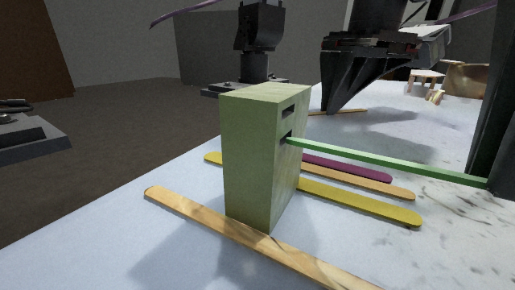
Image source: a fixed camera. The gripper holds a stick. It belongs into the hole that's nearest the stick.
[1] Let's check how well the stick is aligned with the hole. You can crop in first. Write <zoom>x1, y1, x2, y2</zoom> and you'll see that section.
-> <zoom>250, 50, 430, 230</zoom>
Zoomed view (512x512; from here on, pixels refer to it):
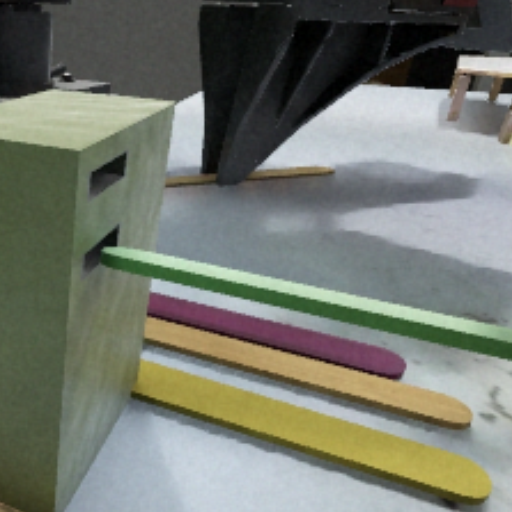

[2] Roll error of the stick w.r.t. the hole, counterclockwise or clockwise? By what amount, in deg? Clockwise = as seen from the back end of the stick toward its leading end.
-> clockwise, 16°

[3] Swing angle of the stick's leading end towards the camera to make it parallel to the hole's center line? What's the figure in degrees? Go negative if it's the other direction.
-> 2

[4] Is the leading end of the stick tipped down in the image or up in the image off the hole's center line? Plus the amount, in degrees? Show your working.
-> Leading end at [104, 253]
30 mm back along its center line: [339, 305]
If it were straight, that would be at [338, 305]
The difference has a component of 0.2 px down in the image
At about 8.33 px/mm, that's 0.2 / 8.33 = 0.0 mm
Its back end leans asin(0.0 / 30) = 0° that way
Answer: 0°
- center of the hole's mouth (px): [101, 250]
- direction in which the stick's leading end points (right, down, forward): [-0.87, -0.22, 0.44]
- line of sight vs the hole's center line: 73°

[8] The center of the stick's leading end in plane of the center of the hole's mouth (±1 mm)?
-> yes
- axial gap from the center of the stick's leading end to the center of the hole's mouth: 0.3 mm
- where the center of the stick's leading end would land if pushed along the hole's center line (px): [102, 253]
